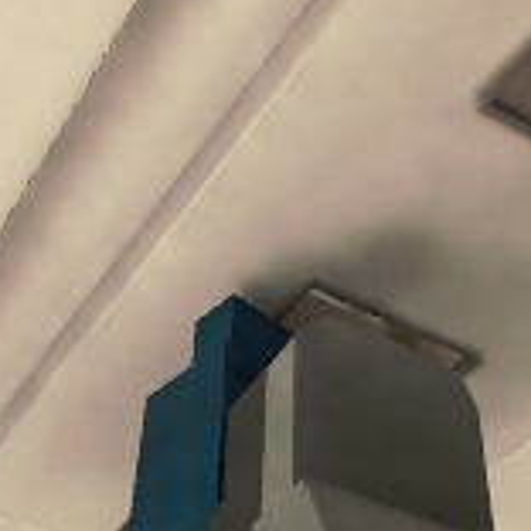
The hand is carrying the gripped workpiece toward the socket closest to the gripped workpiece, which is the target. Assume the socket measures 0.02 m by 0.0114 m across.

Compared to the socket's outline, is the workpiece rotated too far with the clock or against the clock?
with

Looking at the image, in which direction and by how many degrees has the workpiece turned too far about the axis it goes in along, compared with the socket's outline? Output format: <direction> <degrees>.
clockwise 11

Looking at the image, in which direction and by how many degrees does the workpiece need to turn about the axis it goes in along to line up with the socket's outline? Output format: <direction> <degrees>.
counterclockwise 11

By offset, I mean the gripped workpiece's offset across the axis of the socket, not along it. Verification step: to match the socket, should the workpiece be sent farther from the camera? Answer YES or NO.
YES

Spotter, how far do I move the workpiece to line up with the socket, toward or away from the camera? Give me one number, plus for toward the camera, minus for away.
-5 mm

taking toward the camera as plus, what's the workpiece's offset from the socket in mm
+5 mm

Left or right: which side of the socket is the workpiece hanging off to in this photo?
left
